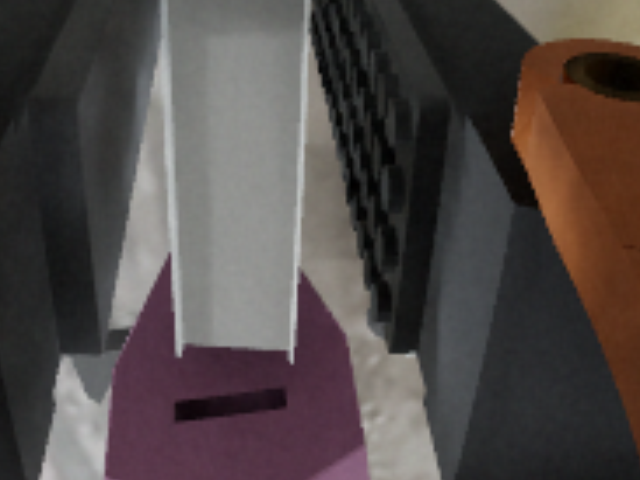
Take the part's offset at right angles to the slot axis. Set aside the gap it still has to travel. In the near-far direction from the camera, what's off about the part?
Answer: It's too near the camera.

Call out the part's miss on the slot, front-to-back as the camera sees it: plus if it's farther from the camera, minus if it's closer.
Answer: -2.5 mm

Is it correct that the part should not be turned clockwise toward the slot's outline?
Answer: Yes

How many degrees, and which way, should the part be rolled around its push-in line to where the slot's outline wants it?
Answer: 7° counterclockwise.

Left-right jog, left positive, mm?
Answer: 3.4 mm

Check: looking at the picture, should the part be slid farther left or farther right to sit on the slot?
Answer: Farther left

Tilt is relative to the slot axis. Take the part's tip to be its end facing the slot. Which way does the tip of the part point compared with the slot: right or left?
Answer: Left

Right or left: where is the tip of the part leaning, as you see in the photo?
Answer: left

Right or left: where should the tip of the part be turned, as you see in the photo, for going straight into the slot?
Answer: right
